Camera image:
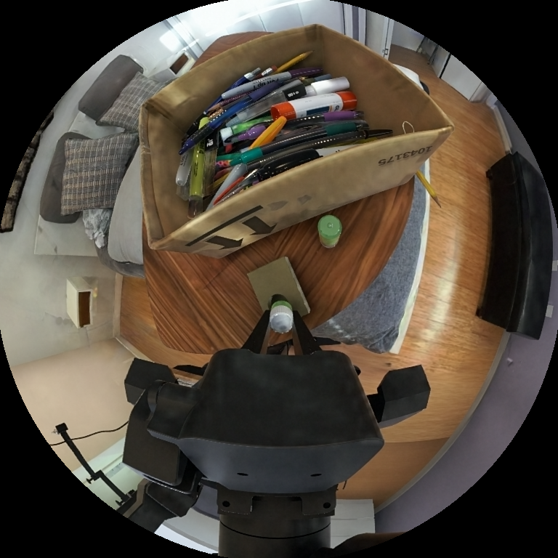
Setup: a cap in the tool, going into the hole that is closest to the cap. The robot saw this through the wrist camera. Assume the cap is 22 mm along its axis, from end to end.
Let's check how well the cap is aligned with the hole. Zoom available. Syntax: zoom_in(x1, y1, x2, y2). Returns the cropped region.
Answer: zoom_in(220, 260, 320, 360)
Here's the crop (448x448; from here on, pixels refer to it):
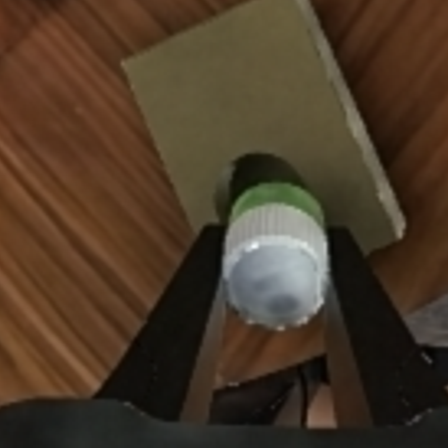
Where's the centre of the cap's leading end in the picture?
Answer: (277, 224)
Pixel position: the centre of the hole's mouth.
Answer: (260, 201)
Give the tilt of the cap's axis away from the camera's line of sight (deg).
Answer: 32°
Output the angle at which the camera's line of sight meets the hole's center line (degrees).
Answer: 16°
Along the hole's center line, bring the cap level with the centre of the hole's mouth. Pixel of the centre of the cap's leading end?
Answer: (290, 211)
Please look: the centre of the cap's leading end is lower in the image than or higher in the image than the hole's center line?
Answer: lower
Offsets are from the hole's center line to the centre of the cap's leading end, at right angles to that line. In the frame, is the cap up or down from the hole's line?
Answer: It's down from the line in the frame.
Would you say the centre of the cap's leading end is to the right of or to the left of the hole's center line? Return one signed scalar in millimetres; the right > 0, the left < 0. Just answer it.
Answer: 6.4
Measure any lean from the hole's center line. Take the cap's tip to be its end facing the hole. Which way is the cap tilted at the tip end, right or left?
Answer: Left
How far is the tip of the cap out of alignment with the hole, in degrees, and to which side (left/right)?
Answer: 10 degrees, left
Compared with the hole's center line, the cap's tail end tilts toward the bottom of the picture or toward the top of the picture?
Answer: down
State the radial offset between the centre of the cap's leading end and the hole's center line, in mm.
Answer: 6.7 mm
